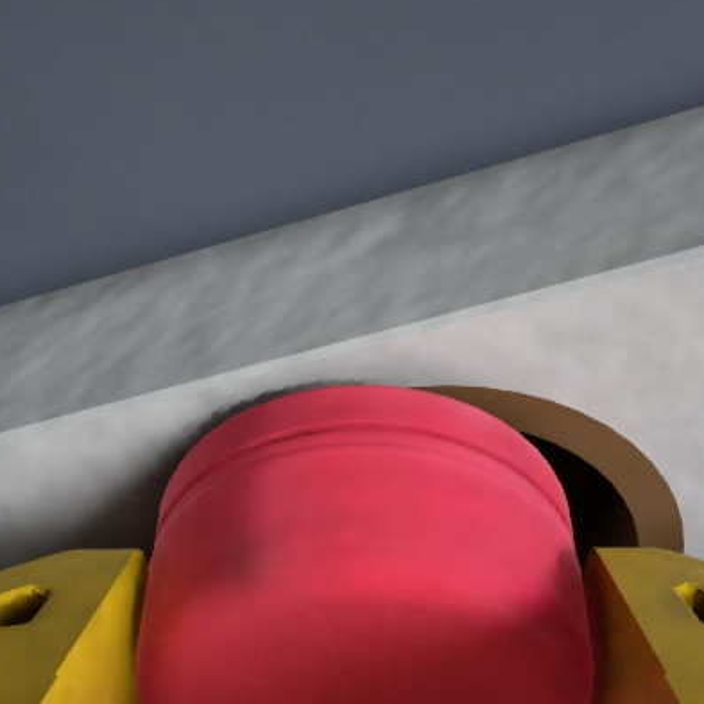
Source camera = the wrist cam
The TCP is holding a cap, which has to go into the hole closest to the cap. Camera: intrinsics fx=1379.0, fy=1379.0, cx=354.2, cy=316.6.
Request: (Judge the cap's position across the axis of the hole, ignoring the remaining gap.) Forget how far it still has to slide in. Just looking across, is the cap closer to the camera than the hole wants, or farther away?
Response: closer
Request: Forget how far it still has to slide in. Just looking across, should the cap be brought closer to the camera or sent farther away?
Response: farther away
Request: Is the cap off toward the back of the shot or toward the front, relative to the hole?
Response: Toward the front
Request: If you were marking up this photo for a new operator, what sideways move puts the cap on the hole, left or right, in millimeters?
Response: Right, 5.4 mm
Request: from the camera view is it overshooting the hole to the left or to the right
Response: to the left
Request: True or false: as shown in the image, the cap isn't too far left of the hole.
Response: False
